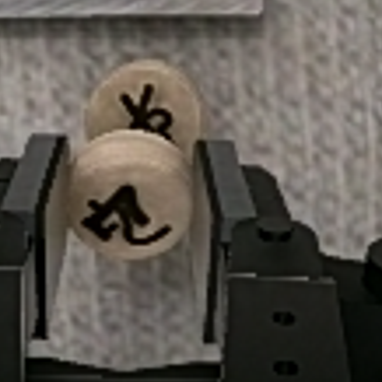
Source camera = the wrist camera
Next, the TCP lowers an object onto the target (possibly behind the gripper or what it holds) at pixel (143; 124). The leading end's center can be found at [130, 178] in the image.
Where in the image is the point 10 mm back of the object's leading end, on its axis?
[129, 210]
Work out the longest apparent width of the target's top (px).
116 px
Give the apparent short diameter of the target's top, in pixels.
114 px
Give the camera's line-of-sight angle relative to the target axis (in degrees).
5°
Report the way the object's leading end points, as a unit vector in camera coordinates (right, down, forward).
[0.00, -0.53, 0.85]
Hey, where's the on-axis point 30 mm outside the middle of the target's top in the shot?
[132, 137]
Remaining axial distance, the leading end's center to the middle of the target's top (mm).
Hard to tell from nearly end-on: roughly 0 to 18 mm. A look from the side would help.
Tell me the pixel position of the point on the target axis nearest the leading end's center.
[140, 127]
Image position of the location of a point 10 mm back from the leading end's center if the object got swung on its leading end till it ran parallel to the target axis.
[126, 185]
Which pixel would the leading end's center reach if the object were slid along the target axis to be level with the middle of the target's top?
[133, 172]
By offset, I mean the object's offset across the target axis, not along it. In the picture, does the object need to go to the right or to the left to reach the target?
It needs to go to the right.
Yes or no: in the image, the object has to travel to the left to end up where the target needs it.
No
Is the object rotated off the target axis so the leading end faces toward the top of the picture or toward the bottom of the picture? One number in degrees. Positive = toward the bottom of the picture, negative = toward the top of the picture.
-28
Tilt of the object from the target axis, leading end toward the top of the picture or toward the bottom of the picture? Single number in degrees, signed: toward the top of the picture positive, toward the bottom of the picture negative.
28
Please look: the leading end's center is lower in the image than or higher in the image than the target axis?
lower
